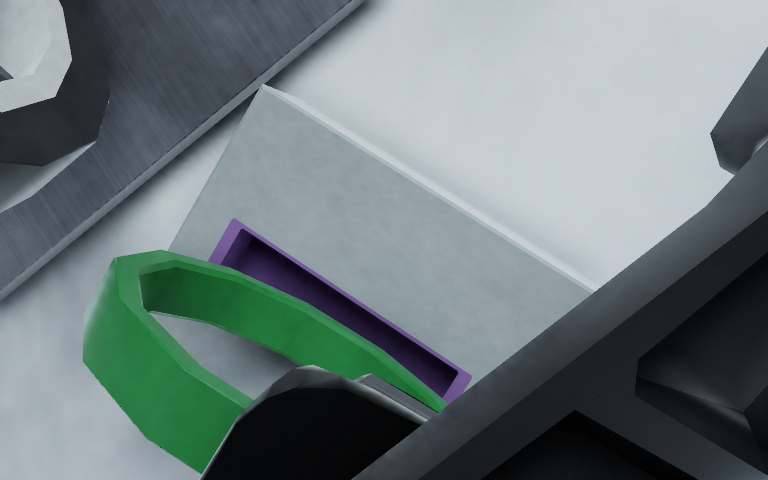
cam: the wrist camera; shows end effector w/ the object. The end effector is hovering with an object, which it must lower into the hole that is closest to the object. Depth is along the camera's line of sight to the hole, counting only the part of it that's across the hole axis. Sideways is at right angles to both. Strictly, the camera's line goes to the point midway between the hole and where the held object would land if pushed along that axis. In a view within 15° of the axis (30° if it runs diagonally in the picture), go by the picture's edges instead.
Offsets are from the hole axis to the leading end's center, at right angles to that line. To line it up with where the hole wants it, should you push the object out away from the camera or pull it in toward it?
Push out
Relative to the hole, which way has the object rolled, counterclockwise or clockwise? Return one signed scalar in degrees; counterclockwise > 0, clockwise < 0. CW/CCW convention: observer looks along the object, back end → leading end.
1
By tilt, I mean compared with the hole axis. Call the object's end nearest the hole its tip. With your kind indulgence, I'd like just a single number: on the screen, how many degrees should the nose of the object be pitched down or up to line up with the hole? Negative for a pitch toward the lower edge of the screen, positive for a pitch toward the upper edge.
-4°
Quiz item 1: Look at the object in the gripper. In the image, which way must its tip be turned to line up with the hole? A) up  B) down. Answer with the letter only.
B
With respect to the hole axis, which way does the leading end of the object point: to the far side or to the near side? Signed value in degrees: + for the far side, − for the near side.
3
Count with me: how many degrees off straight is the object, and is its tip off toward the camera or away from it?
3 degrees, away from the camera.
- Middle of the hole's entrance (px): (327, 329)
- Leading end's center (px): (331, 348)
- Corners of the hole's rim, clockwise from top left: (241, 227), (459, 372), (417, 436), (205, 290)
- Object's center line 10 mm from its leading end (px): (321, 357)
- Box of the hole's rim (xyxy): [205, 227, 459, 436]
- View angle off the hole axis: 18°
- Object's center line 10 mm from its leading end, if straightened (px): (318, 355)
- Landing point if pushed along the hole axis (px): (338, 345)
